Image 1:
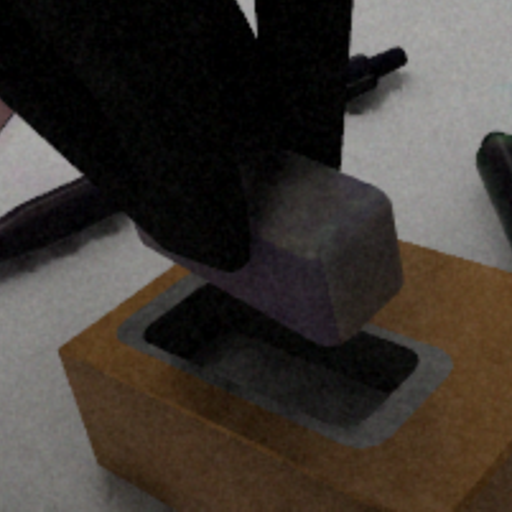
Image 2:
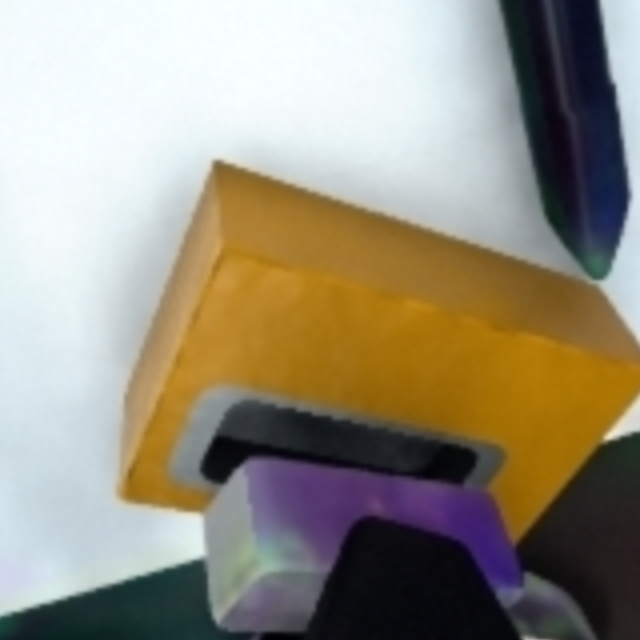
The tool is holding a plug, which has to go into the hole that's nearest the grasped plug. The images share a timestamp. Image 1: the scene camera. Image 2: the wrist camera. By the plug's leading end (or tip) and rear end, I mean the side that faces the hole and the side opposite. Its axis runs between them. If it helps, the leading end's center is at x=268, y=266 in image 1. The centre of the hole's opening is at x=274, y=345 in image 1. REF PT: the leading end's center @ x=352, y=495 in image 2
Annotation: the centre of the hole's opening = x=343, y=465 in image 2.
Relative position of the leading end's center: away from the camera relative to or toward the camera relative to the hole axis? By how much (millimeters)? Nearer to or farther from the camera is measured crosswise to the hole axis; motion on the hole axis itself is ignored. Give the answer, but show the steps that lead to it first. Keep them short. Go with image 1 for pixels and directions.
Image 1: leading end at x=268, y=266, hole at x=274, y=345
Image 2: leading end at x=352, y=495, hole at x=343, y=465
Let g be the gap along the axis, d the offset away from image 1's camera, and s the offset to the right in image 1
s ≈ 1.6 mm
In image 1 it looks 10.1 mm out along the axis: 0.8 g + 0.6 d = 10.1
In image 2 it looks 4.1 mm out along the axis: 0.74 g - 0.64 d - 0.19 s = 4.1
Solving: g = 9.5 mm, d = 4.1 mm
Answer: away, 4.1 mm
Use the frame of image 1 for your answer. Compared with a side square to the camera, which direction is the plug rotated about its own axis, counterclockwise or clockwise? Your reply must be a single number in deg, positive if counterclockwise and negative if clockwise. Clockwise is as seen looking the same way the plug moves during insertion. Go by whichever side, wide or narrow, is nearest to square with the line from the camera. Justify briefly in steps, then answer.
Across its leading end, its midline runs from x=230, y=299 to x=303, y=235
Square to the camera, that would run from x=216, y=281 to x=319, y=252
So it's rolled about 35° counterclockwise
Answer: +35
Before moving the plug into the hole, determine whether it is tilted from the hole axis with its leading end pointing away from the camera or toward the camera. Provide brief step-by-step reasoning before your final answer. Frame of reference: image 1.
If it were straight, the plug would be seen about 57° from end-on
It's seen about 48° from end-on
Its rear end leans 57 - 48 = 9° toward the camera, so its leading end points away from the camera
Answer: away
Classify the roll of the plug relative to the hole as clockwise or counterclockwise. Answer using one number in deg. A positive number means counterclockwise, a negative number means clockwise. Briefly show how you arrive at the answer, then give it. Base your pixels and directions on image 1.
Across its leading end, its midline runs from x=230, y=299 to x=303, y=235
Matched to the hole, that would run from x=232, y=300 to x=301, y=234
So it's rolled about 4° clockwise
Answer: -4
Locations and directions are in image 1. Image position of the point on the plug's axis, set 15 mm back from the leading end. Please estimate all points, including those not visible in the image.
x=244, y=178
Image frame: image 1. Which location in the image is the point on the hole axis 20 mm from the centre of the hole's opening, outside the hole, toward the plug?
x=243, y=217
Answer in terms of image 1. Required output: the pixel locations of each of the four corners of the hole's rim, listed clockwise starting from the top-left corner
x=133, y=336, x=213, y=276, x=429, y=355, x=351, y=434
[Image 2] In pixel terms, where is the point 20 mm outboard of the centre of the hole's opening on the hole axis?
x=370, y=585
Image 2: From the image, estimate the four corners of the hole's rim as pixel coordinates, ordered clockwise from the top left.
x=232, y=396, x=486, y=451, x=435, y=521, x=193, y=479
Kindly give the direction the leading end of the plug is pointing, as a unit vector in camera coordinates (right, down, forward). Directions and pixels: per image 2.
[-0.20, -0.73, 0.66]
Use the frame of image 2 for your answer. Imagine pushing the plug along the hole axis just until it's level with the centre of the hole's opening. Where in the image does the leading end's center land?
x=341, y=443
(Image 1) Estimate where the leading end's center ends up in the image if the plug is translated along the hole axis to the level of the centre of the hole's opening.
x=281, y=324
